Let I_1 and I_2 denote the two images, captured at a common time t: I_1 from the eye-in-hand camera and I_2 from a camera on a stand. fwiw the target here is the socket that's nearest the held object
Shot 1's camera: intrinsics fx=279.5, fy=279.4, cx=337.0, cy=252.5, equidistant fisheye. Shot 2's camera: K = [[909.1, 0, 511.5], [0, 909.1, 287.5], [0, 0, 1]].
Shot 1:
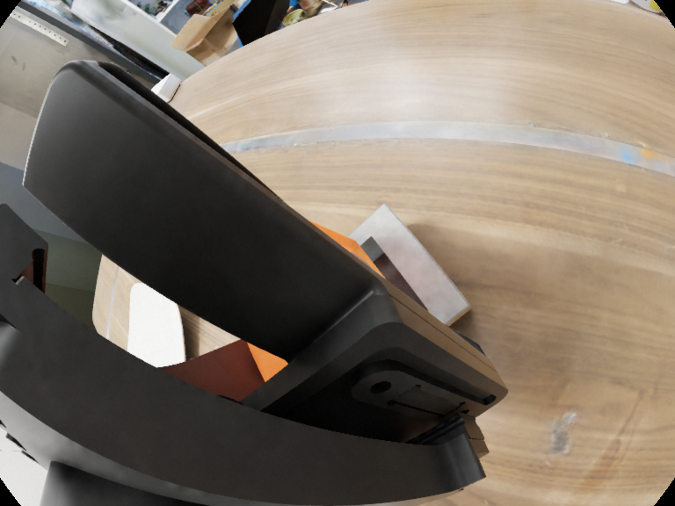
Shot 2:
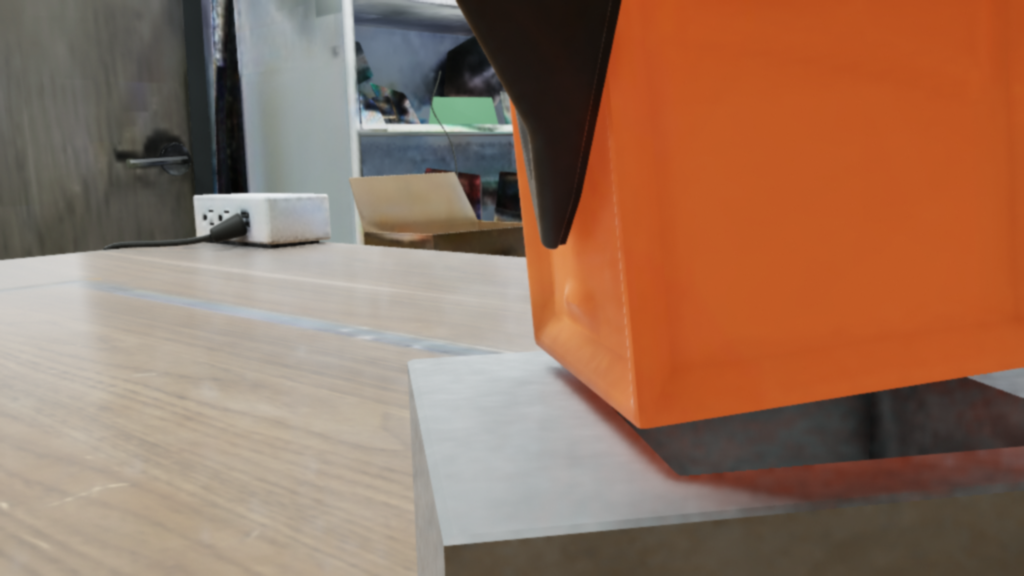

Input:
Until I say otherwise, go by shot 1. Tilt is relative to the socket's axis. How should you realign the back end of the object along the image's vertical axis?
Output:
Tilt it up
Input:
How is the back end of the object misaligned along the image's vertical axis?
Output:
Tilted down
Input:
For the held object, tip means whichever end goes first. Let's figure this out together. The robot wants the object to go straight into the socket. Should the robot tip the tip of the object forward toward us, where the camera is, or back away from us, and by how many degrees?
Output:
Back away from us, 4 degrees.
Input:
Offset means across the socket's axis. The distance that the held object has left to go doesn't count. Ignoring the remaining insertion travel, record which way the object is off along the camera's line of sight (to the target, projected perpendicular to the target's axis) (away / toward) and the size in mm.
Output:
Away, 4.7 mm
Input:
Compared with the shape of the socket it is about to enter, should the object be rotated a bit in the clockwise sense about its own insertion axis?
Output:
Yes
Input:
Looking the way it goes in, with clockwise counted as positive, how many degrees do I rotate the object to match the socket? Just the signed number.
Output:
+2
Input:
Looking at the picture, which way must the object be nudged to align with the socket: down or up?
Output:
Up
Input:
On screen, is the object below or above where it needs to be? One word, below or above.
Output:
below
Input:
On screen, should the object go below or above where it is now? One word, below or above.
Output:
above
